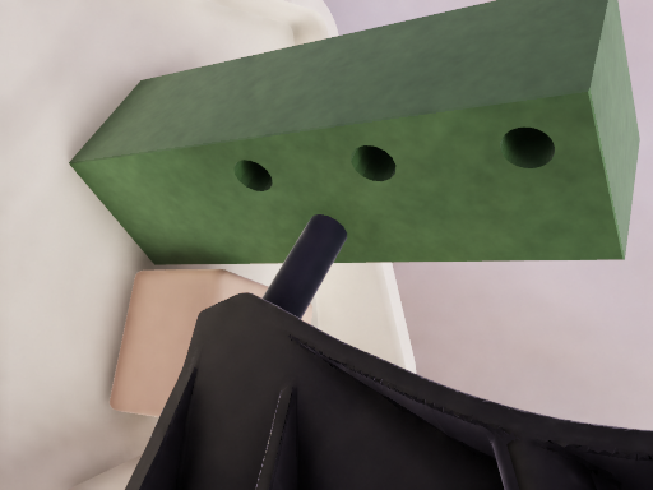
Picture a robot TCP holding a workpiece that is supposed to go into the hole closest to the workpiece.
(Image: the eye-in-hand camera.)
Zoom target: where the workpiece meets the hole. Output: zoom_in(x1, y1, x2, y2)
zoom_in(210, 110, 450, 350)
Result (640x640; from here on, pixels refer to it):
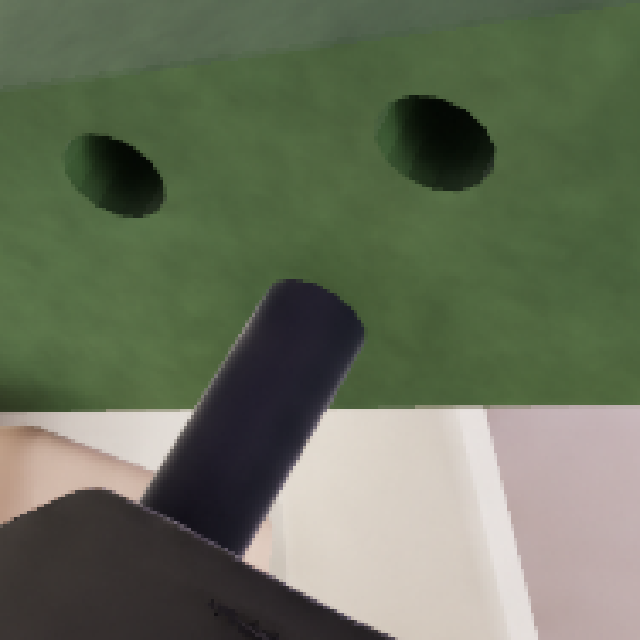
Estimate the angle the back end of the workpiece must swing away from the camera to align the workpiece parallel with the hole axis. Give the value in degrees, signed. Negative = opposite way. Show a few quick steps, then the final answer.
Leading end at (315, 317)
20 mm back along its center line: (212, 491)
If it were straight, that would be at (231, 489)
The difference has a component of 11.6 px away from the camera
At about 6.14 px/mm, that's 11.6 / 6.14 = 1.9 mm
Its back end leans asin(1.9 / 20) = 5° that way, so its leading end points towards the camera
Answer: -5
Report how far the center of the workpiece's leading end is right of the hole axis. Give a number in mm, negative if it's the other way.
-2.9
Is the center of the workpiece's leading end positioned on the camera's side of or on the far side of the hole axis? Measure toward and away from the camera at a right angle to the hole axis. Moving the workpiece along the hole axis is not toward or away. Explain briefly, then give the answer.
Leading end at (315, 317), hole at (434, 144)
Gap along the axis ≈ 17.1 mm
Pushed straight in, it lands at (378, 188)
Its miss has a component of 64.3 px away from the camera
Scale that way ≈ 7.31 px/mm
Offset = 64.3 / 7.31 = 8.8 mm
Answer: far side
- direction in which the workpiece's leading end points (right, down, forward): [0.43, -0.75, 0.50]
